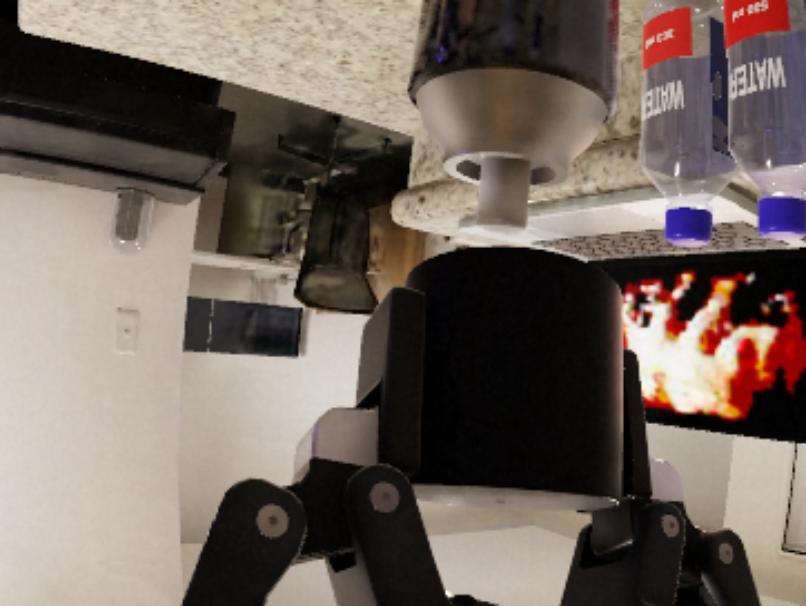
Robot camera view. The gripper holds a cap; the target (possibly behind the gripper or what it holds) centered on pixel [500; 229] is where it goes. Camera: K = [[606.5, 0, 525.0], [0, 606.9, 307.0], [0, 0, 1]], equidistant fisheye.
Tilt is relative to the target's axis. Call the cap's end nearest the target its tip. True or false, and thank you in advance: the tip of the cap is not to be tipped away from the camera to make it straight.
True

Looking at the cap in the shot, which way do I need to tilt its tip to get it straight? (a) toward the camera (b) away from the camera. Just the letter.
a

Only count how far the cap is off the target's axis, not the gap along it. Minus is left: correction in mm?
-4 mm

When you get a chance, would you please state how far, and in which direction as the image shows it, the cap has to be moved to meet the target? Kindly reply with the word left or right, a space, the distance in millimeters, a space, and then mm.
left 4 mm

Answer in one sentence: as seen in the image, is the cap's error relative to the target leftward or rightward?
Its error is rightward.
